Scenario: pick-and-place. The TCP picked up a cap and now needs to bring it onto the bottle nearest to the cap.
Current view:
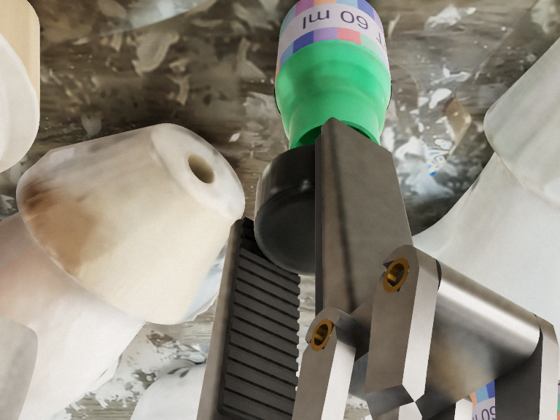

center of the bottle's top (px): (334, 158)
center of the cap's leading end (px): (318, 193)
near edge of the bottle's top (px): (334, 119)
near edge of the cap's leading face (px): (316, 143)
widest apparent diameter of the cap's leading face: 123 px
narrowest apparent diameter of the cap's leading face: 94 px
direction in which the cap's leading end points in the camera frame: [0.04, -0.66, 0.75]
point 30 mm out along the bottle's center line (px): (336, 225)
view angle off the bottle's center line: 36.6°
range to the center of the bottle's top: 20.4 cm
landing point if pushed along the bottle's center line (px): (318, 164)
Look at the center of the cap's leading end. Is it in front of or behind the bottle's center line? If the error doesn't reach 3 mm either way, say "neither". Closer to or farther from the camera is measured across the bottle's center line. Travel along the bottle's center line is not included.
neither
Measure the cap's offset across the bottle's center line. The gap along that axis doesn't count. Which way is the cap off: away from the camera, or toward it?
away
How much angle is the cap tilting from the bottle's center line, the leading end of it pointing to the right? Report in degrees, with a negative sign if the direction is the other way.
-0.4
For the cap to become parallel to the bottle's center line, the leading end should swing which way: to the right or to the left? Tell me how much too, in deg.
0.4° right
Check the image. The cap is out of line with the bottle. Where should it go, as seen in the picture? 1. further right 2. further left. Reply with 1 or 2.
1
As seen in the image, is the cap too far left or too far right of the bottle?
Too far left
